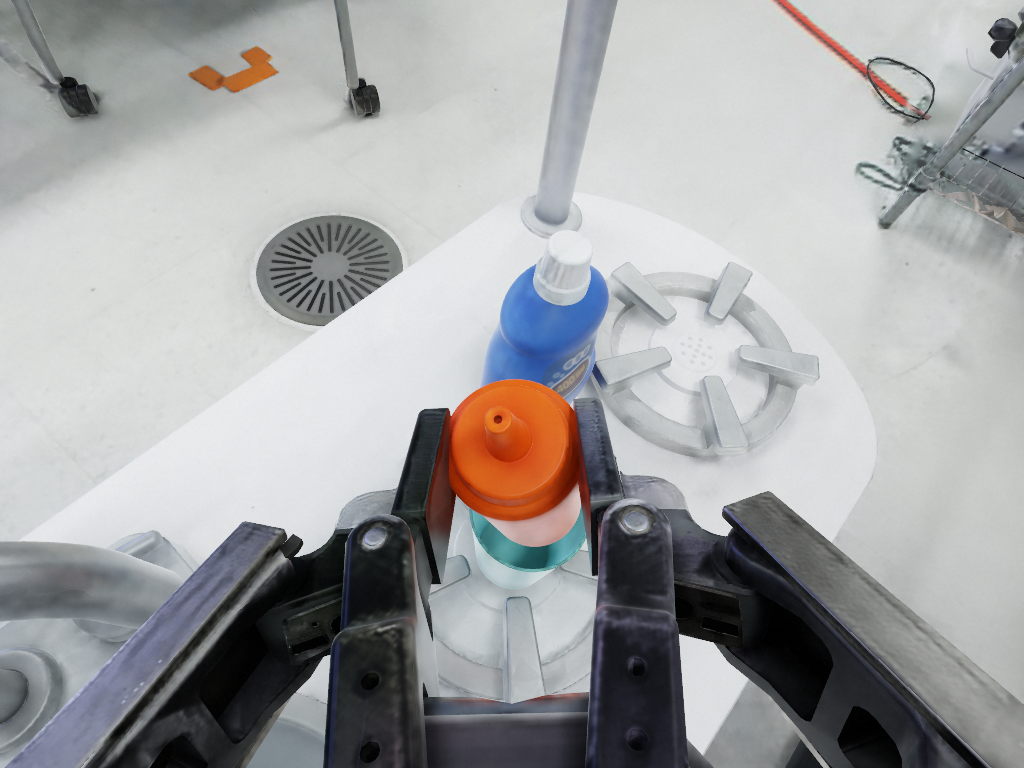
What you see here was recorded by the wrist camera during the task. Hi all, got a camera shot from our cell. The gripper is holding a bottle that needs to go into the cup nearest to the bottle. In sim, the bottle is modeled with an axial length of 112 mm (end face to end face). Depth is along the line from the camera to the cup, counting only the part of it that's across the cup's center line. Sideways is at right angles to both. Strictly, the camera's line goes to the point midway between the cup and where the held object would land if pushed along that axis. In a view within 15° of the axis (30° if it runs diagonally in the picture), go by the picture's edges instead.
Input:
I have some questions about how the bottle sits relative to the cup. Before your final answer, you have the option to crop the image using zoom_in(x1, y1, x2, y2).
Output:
zoom_in(360, 290, 740, 670)
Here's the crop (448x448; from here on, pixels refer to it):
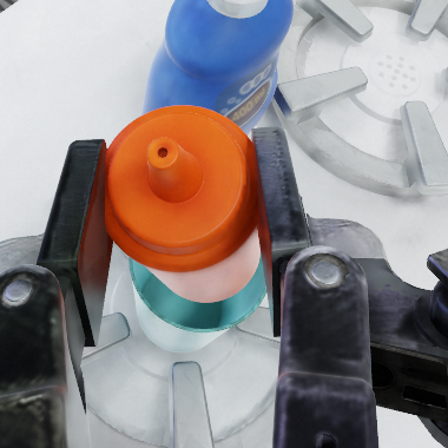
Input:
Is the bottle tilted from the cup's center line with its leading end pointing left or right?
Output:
right
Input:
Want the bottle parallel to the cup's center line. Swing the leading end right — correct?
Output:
no
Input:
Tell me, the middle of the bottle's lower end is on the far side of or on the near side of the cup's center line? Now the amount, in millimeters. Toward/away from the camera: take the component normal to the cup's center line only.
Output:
0 mm
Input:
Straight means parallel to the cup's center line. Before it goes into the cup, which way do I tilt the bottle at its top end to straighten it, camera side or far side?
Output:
Far side
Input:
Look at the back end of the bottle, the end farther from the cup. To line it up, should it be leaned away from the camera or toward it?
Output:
Away
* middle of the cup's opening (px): [201, 258]
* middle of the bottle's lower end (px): [206, 246]
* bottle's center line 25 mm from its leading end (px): [200, 233]
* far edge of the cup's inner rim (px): [225, 200]
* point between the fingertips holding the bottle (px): [179, 167]
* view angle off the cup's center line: 19°
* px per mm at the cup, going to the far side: 2.8
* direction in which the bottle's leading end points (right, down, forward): [0.10, 0.33, 0.94]
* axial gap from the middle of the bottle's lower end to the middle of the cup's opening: 13 mm
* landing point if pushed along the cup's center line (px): [200, 259]
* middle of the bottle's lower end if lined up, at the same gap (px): [206, 245]
